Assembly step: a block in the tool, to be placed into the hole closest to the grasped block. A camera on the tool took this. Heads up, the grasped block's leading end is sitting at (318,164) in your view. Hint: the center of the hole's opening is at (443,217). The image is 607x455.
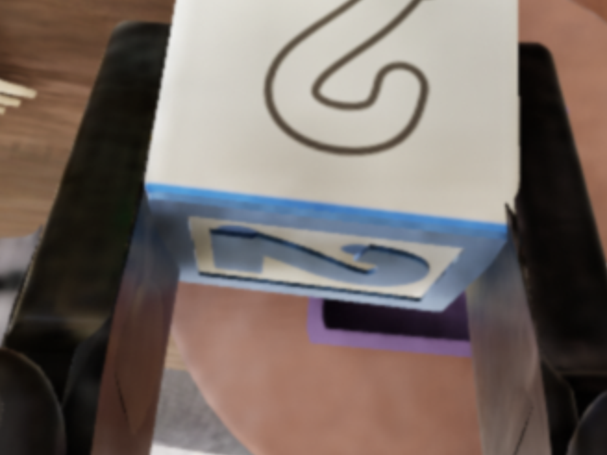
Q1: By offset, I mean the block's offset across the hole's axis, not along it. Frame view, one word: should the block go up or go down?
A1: down
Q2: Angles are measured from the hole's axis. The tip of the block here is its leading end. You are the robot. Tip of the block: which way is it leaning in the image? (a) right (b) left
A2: b
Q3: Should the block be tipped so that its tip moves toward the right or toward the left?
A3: Its tip should move toward the right.
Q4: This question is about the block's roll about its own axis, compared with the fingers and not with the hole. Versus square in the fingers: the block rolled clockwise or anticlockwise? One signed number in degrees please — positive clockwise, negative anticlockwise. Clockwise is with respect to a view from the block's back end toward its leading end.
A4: 2.3
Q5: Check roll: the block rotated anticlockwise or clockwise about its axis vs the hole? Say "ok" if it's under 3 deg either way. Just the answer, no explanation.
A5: ok
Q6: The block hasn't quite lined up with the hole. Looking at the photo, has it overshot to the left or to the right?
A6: It has overshot to the left.
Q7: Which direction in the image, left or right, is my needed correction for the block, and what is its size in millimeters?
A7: Right, 18.1 mm
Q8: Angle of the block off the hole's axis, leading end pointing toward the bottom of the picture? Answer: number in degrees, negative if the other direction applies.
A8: 5.2
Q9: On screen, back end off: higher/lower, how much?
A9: Higher, 5.2°
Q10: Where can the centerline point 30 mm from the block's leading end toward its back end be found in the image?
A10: (345,41)
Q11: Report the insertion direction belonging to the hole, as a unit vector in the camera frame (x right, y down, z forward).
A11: [-0.01, 0.34, 0.94]
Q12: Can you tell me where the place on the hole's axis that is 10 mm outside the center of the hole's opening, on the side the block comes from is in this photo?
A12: (455,200)
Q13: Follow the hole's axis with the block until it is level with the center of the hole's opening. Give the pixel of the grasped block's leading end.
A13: (313,208)
